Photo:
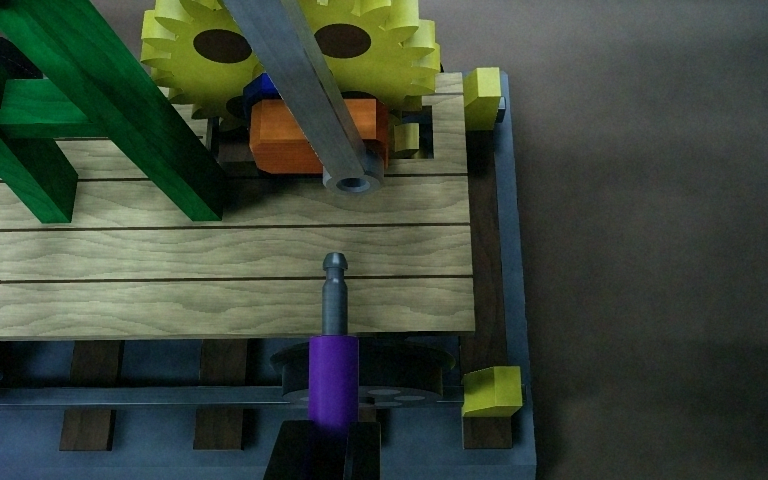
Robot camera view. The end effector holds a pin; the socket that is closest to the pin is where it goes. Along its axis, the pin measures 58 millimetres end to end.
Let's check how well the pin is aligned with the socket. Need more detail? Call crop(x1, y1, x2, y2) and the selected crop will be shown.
crop(220, 110, 530, 420)
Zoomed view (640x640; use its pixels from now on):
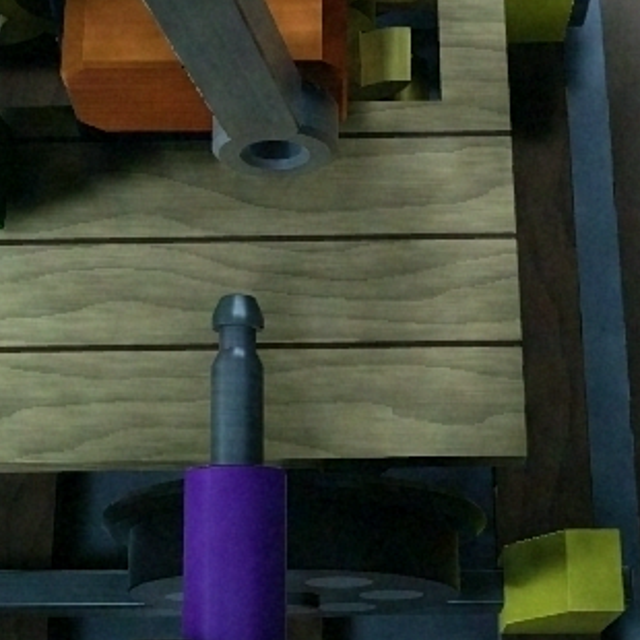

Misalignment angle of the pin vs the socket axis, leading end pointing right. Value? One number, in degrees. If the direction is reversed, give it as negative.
0

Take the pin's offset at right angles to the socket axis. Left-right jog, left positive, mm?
-4.1 mm

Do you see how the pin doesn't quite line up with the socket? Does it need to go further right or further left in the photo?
It needs to go further right.

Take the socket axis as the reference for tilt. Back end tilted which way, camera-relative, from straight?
Away from the camera.

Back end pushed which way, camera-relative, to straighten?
Toward the camera.

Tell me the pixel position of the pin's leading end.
(237, 297)

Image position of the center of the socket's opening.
(274, 154)

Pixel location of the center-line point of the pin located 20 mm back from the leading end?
(236, 472)

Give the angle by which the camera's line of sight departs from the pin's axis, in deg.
77

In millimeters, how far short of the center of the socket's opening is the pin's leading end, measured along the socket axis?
18.1 mm

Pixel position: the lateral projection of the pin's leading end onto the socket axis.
(273, 298)

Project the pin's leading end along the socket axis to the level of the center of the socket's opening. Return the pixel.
(240, 153)
